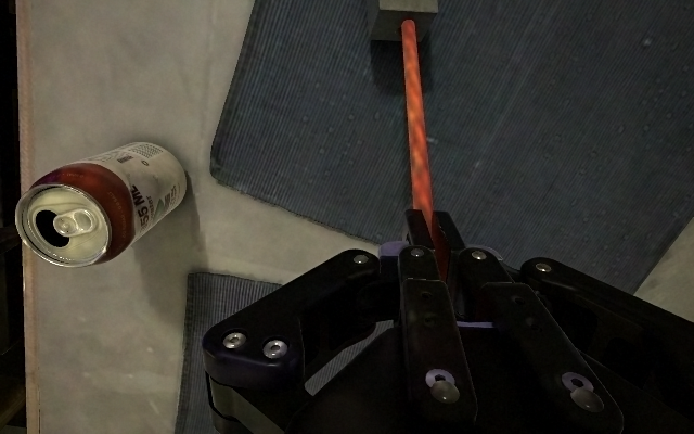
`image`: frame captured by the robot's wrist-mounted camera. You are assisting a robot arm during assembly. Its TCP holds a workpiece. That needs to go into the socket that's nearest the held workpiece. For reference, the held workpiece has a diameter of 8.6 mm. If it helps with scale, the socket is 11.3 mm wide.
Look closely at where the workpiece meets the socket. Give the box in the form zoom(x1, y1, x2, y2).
zoom(360, 0, 470, 110)
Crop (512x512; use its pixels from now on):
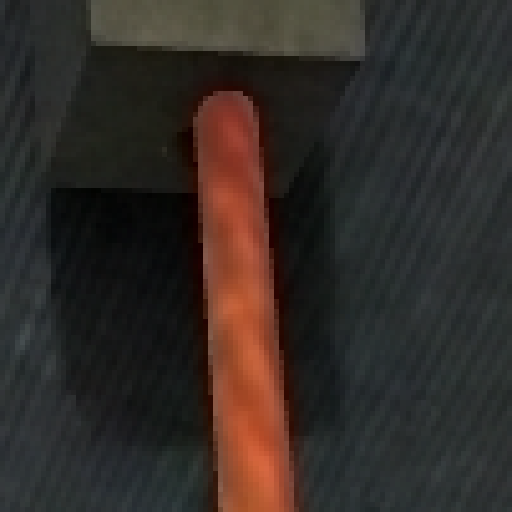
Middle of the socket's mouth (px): x=201, y=147
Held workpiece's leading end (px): x=224, y=118
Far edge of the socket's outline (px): x=203, y=169
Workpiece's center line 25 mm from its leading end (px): x=233, y=224
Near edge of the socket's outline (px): x=199, y=125
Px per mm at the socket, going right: 6.8
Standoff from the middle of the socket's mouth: 6.7 mm
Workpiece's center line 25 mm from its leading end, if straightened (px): x=236, y=284
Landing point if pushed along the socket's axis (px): x=221, y=74

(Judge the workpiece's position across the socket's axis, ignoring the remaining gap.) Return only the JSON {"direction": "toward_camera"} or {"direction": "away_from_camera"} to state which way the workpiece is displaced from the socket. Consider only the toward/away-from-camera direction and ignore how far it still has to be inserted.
{"direction": "toward_camera"}

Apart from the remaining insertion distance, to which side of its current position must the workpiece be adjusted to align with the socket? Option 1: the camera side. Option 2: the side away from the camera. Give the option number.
2

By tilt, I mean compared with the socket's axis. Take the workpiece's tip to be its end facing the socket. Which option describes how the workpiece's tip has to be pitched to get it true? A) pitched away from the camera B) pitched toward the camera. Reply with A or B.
B
